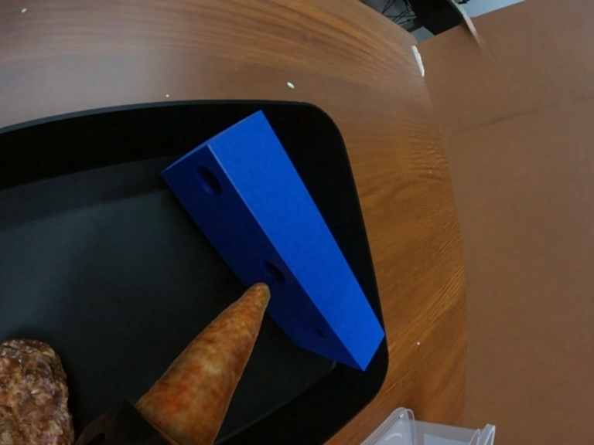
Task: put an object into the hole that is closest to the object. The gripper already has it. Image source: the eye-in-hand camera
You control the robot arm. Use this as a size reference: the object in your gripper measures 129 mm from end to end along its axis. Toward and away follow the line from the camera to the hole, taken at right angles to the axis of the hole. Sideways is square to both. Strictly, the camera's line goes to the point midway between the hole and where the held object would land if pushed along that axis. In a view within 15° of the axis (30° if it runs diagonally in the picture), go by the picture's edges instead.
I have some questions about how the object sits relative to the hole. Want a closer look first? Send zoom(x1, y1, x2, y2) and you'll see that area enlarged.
zoom(170, 210, 310, 350)
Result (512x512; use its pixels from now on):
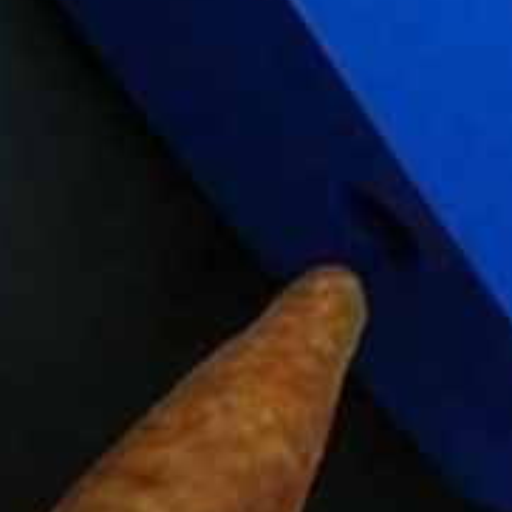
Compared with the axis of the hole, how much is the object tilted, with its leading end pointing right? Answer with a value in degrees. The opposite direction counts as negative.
-6
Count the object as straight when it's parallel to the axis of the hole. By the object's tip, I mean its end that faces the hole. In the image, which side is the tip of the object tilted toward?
Left
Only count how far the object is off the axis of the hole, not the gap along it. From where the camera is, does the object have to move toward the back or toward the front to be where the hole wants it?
front
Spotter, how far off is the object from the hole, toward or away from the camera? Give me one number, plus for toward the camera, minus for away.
-7 mm
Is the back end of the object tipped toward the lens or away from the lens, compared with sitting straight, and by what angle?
Toward the lens, 27°
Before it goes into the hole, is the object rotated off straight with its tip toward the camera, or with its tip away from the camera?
It's rotated with its tip away from the camera.
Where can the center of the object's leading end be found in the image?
[345, 276]
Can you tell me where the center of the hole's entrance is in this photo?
[372, 226]
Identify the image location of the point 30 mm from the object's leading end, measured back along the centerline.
[228, 462]
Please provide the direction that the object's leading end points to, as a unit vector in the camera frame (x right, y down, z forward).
[0.29, -0.43, 0.86]
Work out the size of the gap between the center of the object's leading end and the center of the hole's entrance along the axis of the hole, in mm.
4 mm
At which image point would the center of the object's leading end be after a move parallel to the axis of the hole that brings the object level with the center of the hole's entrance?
[367, 250]
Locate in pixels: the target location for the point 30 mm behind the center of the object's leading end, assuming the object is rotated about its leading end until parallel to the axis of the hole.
[174, 474]
